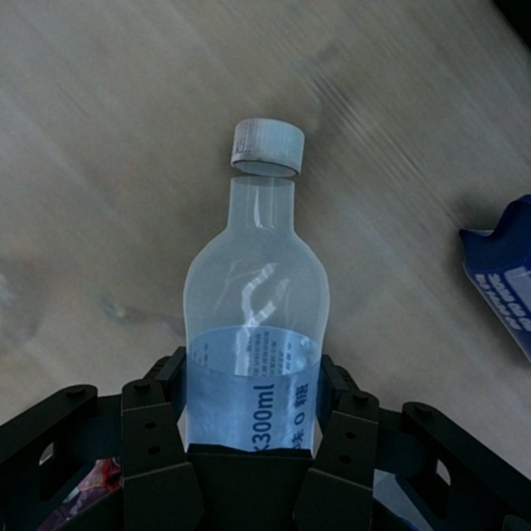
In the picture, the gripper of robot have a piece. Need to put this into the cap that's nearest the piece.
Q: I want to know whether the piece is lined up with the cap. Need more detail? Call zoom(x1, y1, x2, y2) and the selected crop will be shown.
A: zoom(110, 110, 410, 410)
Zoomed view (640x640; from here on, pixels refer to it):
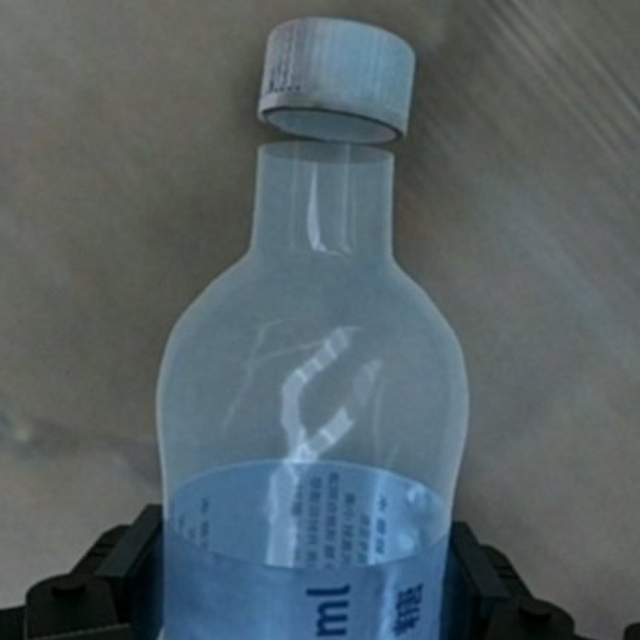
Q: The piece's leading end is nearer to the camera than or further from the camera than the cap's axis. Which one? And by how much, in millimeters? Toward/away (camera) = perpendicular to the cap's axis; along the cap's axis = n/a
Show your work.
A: Leading end at (326, 153), cap at (331, 127)
Gap along the axis ≈ 8.0 mm
Pushed straight in, it lands at (331, 110)
Its miss has a component of 17.3 px nearer to the camera
Scale that way ≈ 1.12 px/mm
Offset = 17.3 / 1.12 = 15.4 mm
=> nearer, 15.4 mm
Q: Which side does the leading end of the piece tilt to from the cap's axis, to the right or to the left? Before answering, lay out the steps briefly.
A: Leading end at (326, 153)
50 mm back along its center line: (313, 411)
If it were straight, that would be at (292, 410)
The difference has a component of 20.1 px to the right
At about 5.07 px/mm, that's 20.1 / 5.07 = 4.0 mm
Its tail end leans asin(4.0 / 50) = 5° that way, so its leading end points to the left
=> left
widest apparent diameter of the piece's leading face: 135 px
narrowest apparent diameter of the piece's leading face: 22 px
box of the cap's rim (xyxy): [268, 109, 395, 142]
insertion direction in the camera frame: [0.13, -0.99, -0.09]
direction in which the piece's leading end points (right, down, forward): [0.05, -0.99, -0.11]
